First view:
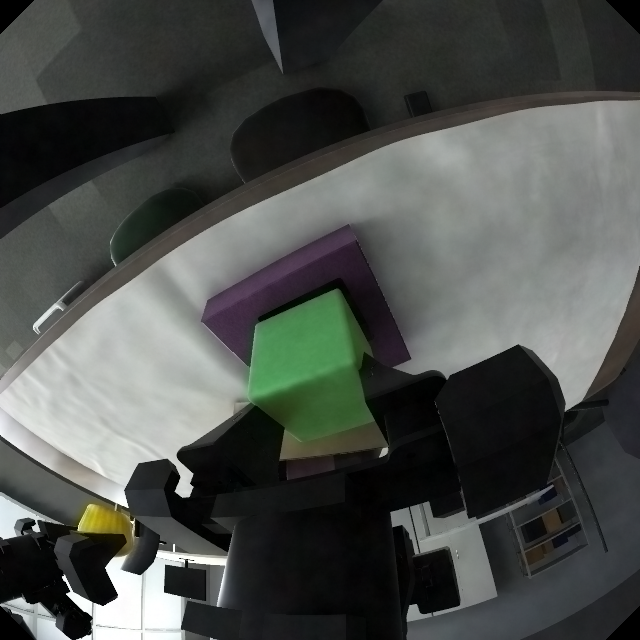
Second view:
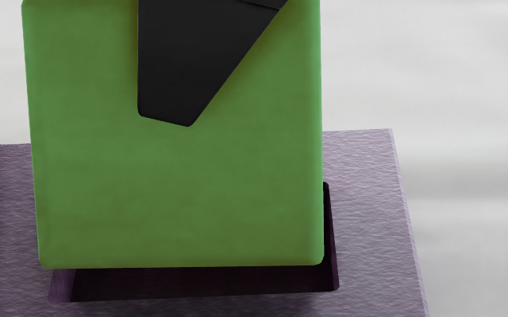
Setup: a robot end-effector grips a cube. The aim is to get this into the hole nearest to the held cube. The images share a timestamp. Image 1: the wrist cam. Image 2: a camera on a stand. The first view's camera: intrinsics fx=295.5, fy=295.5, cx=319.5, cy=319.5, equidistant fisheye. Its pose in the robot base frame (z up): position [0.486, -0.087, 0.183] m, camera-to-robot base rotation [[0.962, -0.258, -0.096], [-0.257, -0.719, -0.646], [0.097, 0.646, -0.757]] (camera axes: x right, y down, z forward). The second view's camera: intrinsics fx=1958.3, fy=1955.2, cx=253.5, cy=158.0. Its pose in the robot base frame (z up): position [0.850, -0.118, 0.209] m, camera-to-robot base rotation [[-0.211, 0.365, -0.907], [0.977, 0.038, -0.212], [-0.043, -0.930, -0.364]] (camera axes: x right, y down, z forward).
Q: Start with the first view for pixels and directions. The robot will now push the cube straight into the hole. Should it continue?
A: No. Move the cube 2.9 mm right and 2.7 mm to the near side. Then slide it straight in.
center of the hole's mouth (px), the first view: (319, 328)
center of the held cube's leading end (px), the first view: (315, 336)
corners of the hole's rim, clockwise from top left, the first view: (256, 318), (340, 276), (375, 338), (302, 369)
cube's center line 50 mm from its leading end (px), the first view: (321, 396)
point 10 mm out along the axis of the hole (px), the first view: (320, 339)
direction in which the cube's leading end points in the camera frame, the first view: [-0.08, -0.64, 0.76]
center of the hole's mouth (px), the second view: (196, 238)
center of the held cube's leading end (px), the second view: (189, 216)
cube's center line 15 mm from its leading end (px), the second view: (186, 153)
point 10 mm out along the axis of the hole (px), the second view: (193, 196)
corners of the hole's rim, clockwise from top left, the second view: (70, 191), (328, 180), (340, 291), (46, 303)
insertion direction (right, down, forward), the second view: [0.04, 0.93, 0.36]
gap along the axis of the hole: 3.7 mm
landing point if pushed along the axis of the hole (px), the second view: (190, 231)
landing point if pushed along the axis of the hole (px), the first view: (315, 332)
